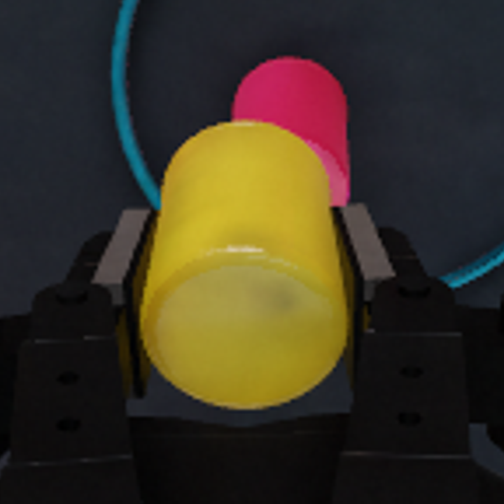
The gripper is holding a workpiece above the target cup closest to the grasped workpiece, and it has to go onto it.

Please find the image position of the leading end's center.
x=246, y=198

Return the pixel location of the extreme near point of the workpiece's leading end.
x=253, y=120

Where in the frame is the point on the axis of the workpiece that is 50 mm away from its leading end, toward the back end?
x=244, y=333

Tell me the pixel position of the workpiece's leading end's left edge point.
x=162, y=191

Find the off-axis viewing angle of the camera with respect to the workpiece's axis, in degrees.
27 degrees

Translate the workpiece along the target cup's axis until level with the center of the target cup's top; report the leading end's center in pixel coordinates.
x=246, y=193

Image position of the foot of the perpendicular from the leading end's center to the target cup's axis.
x=286, y=198

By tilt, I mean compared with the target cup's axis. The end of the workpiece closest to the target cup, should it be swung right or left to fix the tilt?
It should be swung right.

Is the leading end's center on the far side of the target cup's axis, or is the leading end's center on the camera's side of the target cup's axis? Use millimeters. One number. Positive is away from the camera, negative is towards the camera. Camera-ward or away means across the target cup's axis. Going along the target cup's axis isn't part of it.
1

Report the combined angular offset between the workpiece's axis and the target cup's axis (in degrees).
3 degrees
